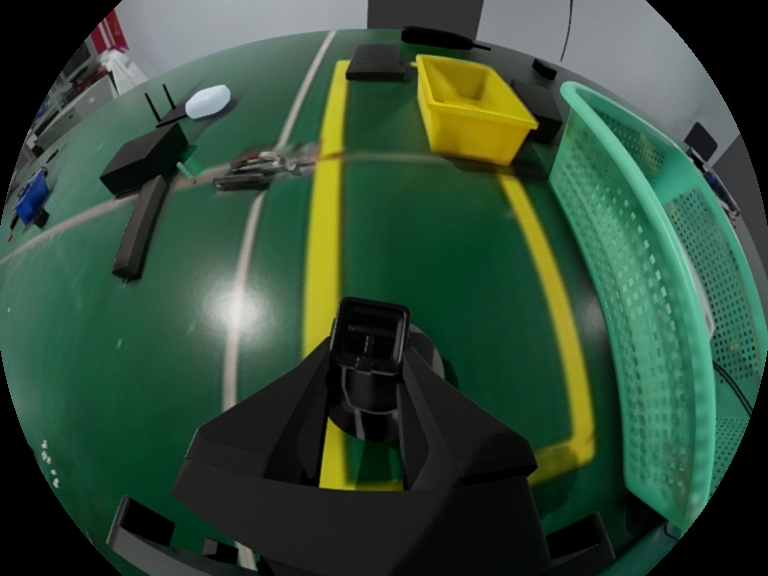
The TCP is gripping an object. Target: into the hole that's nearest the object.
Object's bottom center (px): (371, 345)
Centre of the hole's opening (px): (380, 377)
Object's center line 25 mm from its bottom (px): (370, 332)
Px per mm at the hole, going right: 2.2
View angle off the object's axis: 11°
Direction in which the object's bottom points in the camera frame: [-0.03, 0.40, 0.92]
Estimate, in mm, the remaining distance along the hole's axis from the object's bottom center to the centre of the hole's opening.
Unclear from nearly end-on: probably 0 to 8 mm. A look from the side would settle it.
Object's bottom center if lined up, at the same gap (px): (380, 377)
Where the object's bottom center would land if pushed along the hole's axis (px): (371, 345)
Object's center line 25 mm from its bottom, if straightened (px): (371, 332)
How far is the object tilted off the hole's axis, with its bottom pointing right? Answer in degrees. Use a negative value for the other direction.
1
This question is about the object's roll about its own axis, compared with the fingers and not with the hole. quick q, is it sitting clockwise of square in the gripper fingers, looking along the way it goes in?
yes
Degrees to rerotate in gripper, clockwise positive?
-8°
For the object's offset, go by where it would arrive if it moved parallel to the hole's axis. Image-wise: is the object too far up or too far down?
Too far up
